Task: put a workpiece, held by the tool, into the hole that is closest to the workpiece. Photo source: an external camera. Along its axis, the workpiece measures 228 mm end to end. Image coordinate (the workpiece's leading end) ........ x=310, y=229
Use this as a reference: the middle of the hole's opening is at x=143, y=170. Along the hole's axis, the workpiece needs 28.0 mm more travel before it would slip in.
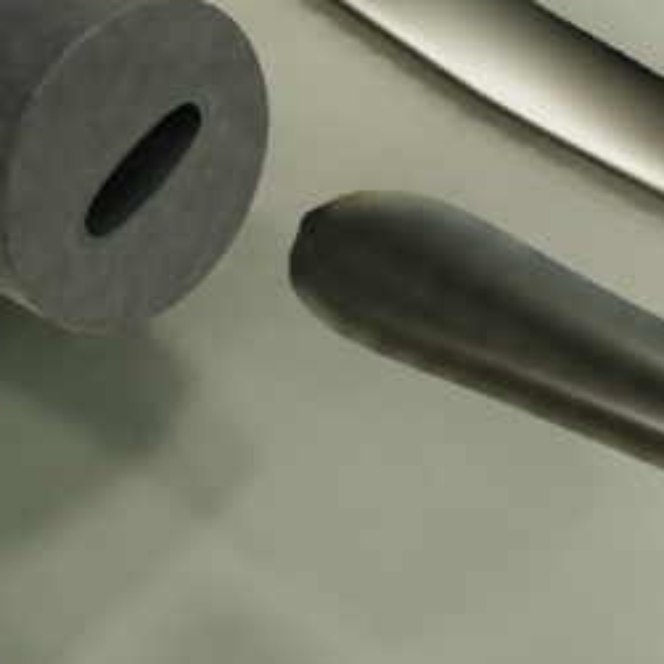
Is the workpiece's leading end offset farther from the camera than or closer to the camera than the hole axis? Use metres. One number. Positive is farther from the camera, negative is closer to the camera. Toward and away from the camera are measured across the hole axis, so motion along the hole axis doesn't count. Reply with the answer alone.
-0.0043
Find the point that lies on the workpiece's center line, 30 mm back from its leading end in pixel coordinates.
x=551, y=340
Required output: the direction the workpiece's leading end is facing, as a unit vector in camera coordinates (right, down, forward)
[-0.61, -0.33, 0.72]
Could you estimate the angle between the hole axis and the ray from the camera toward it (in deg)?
47°
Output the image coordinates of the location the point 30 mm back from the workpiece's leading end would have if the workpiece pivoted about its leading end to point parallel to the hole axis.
x=553, y=343
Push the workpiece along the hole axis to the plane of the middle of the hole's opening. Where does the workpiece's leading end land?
x=126, y=143
